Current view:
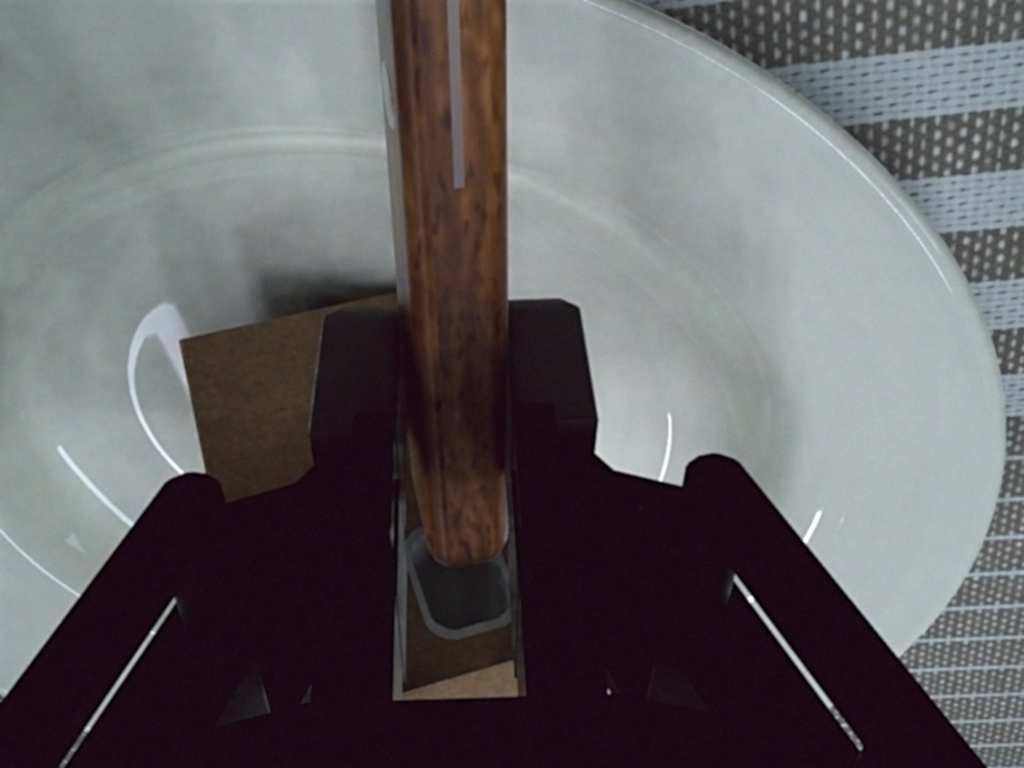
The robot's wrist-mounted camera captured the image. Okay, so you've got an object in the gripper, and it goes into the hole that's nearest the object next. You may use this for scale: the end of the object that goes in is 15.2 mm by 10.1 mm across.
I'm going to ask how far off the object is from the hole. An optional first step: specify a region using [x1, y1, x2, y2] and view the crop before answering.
[210, 178, 800, 768]
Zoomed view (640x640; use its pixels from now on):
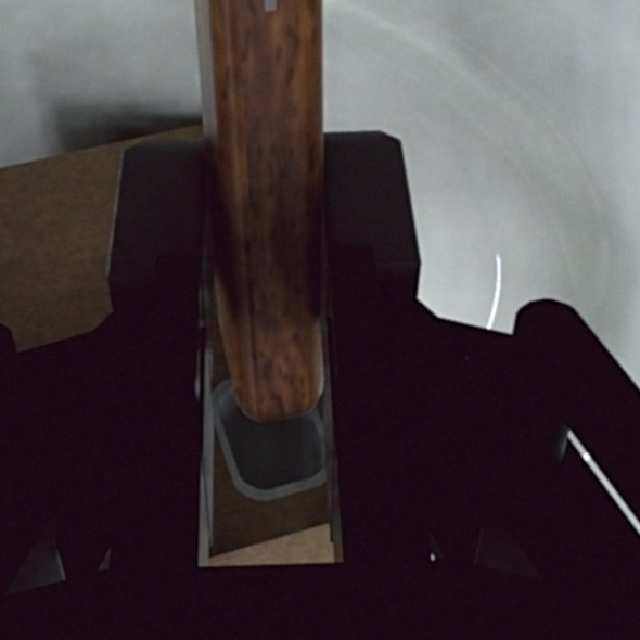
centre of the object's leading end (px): [271, 377]
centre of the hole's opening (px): [271, 430]
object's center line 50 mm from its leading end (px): [258, 35]
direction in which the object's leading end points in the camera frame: [-0.01, 0.69, 0.73]
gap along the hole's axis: 13 mm
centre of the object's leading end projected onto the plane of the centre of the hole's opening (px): [274, 443]
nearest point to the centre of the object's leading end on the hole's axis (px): [267, 364]
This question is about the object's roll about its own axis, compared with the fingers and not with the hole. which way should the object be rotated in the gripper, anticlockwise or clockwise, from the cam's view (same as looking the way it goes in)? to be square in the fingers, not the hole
clockwise
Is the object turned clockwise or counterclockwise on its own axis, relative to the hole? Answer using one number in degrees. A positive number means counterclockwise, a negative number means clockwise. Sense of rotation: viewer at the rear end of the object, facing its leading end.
-5
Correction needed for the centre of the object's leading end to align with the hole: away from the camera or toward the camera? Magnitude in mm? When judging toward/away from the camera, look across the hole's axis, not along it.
away, 2 mm
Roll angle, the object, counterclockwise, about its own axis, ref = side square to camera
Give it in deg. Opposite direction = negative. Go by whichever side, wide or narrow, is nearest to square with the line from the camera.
10
